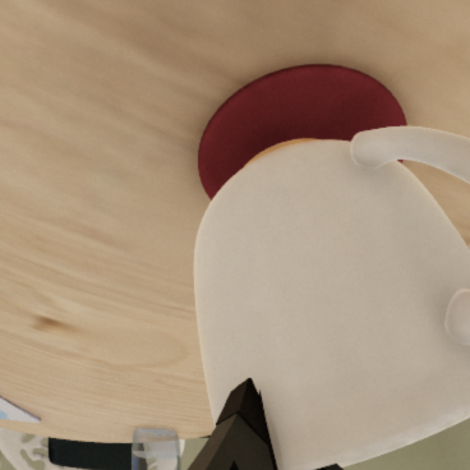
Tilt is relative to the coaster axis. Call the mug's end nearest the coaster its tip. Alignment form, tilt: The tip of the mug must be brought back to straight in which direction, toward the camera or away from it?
The tip must be brought back 6° away from the camera.
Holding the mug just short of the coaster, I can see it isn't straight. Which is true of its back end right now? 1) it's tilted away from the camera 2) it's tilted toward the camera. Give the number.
1
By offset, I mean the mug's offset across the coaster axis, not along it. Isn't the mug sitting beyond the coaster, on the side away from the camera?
No
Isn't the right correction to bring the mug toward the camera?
No
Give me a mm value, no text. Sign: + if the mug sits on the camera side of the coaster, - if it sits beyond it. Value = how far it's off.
8.0
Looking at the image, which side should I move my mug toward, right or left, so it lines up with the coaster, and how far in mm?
Right, 8.0 mm
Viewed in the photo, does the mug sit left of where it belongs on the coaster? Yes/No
Yes
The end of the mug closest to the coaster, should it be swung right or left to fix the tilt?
It should be swung right.
